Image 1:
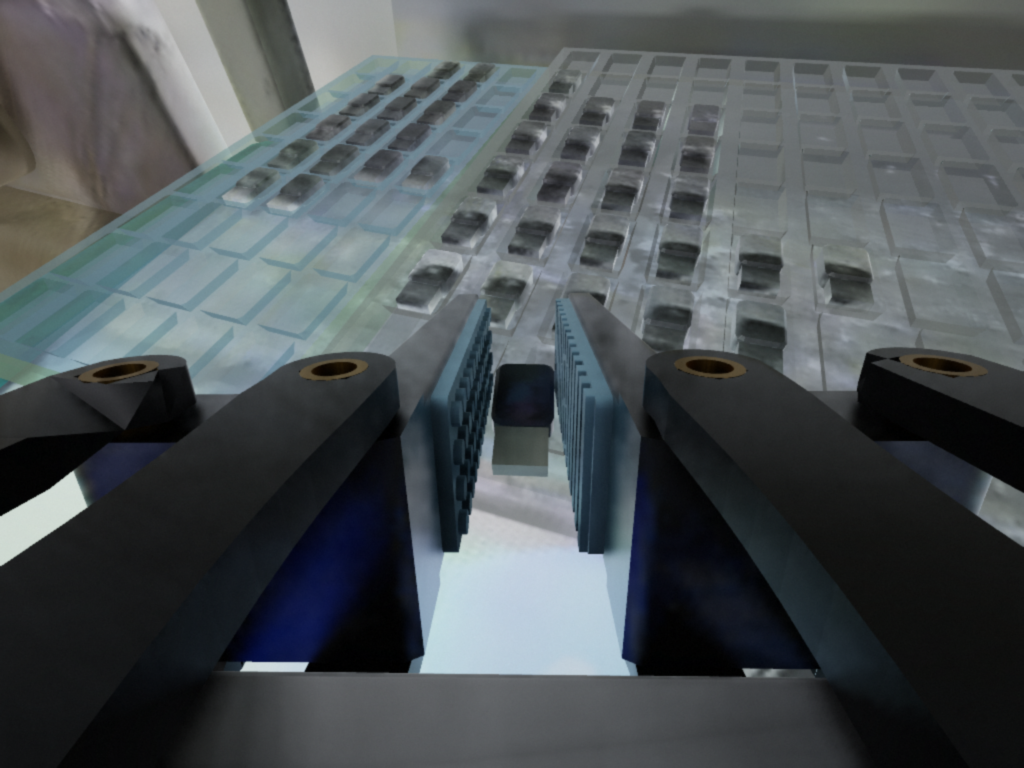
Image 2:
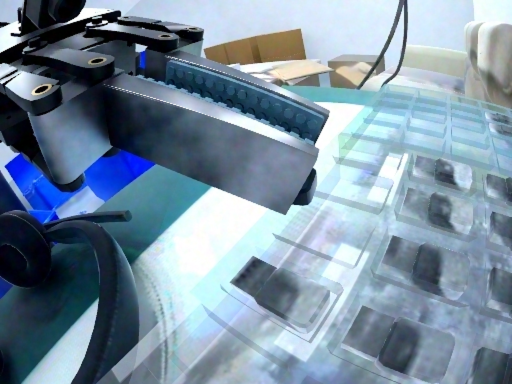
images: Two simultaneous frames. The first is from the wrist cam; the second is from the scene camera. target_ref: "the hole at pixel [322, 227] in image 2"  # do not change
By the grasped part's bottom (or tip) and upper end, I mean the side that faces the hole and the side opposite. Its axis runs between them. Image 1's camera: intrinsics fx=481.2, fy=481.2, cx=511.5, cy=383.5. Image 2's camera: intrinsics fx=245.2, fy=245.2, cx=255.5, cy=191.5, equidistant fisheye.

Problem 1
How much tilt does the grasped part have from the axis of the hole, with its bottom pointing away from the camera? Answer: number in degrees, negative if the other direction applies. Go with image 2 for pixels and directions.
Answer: 1

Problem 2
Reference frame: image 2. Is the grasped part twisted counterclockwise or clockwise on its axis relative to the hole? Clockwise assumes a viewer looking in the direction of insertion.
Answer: counterclockwise

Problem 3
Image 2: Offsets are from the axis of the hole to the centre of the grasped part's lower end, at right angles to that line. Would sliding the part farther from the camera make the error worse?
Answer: Yes

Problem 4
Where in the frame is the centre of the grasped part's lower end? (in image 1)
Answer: (523, 425)

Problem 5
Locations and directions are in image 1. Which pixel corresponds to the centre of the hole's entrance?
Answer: (548, 393)

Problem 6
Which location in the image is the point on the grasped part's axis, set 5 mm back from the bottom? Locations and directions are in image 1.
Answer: (523, 413)

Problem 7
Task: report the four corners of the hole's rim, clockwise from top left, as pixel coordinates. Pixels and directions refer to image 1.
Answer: (533, 344), (596, 357), (567, 453), (495, 434)

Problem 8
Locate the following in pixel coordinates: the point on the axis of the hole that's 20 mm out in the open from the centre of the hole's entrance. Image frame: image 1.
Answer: (549, 342)

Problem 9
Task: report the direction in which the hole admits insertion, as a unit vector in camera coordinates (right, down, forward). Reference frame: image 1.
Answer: [0.05, 0.64, 0.77]

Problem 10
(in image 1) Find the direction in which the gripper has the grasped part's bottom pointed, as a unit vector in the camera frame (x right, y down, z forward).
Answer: [0.04, 0.65, 0.76]

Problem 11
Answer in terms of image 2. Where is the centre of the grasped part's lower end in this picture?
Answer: (276, 190)

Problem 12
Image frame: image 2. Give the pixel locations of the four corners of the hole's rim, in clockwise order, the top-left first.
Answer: (295, 198), (377, 223), (356, 266), (267, 230)

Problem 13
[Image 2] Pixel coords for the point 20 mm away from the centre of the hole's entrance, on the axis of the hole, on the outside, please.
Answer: (319, 182)

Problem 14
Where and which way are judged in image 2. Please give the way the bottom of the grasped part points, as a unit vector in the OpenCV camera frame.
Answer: [0.21, 0.77, 0.61]

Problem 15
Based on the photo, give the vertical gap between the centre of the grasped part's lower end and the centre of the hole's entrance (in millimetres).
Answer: 9.9 mm

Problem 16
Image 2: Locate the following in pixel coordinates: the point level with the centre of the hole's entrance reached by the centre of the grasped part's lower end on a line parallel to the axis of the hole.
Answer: (280, 210)

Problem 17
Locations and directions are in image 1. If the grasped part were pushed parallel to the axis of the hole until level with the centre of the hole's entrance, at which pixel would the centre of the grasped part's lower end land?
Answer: (524, 447)

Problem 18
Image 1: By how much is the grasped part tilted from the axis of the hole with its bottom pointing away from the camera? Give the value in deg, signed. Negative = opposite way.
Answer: -1
